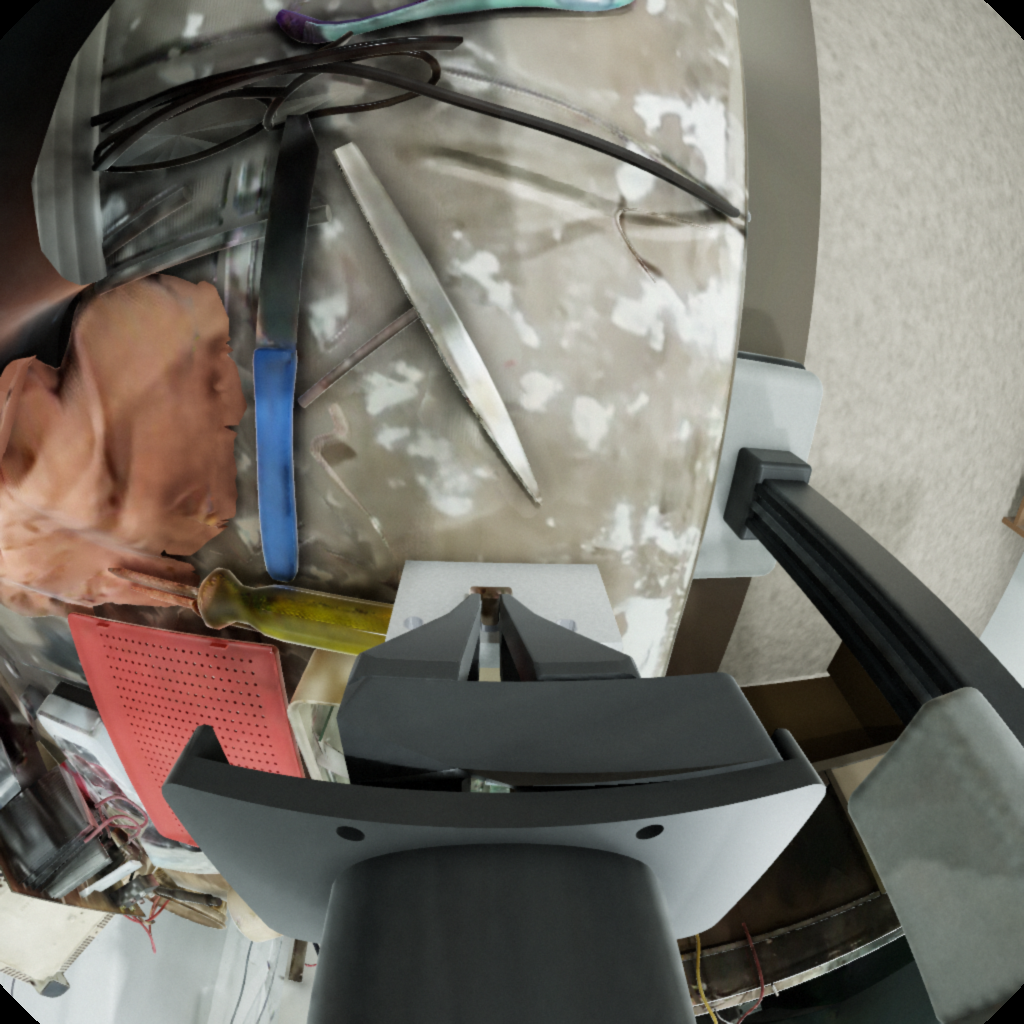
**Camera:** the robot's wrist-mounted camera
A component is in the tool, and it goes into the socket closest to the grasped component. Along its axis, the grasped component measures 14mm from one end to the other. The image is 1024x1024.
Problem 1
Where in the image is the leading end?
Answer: (489, 620)
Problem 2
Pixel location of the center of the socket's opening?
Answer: (490, 625)
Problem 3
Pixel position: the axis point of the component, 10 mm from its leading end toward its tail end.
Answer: (490, 600)
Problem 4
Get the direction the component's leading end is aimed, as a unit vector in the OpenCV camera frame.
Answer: [-0.06, 0.81, 0.58]
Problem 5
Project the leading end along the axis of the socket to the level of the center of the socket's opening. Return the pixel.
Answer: (489, 634)
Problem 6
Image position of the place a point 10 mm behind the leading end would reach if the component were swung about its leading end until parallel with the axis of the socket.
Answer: (490, 597)
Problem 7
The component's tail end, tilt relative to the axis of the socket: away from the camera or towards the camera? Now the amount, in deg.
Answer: towards, 8°
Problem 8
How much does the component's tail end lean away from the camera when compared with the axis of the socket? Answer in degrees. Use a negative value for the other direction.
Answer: -8
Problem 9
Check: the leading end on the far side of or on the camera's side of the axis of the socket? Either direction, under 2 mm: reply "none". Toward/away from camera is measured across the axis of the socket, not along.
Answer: camera's side
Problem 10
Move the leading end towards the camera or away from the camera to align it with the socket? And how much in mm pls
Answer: away, 5 mm
